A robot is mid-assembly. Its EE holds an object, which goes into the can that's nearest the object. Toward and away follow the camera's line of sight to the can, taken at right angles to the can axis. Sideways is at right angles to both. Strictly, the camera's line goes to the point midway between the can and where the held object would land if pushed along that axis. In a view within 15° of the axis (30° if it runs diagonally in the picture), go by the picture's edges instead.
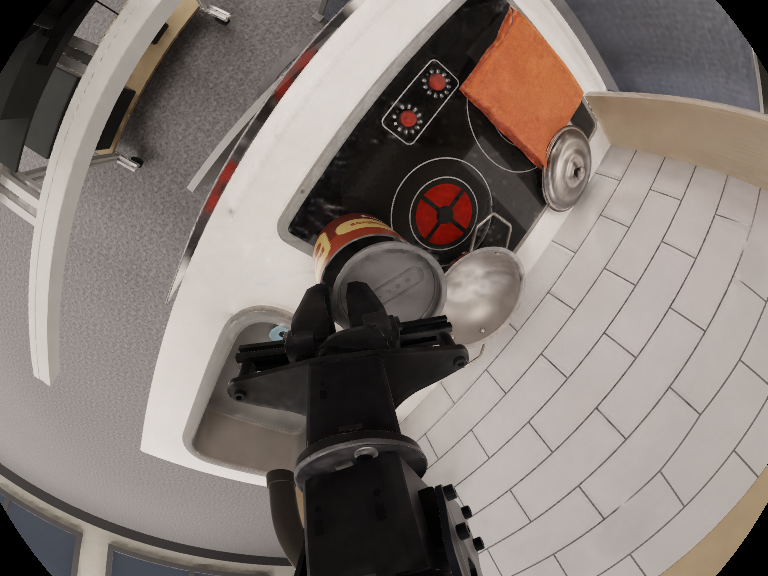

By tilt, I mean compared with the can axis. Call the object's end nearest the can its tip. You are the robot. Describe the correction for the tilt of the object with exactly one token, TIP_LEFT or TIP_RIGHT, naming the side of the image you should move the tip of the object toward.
TIP_LEFT

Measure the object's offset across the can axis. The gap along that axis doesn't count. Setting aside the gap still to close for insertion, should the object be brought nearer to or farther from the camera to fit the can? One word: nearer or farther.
nearer

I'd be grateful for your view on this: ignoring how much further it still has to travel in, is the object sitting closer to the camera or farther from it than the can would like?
farther

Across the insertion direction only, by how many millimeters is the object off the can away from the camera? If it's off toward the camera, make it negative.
+4.4 mm

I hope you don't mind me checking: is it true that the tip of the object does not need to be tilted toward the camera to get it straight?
No

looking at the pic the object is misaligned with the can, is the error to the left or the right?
to the right

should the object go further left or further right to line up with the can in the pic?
further left
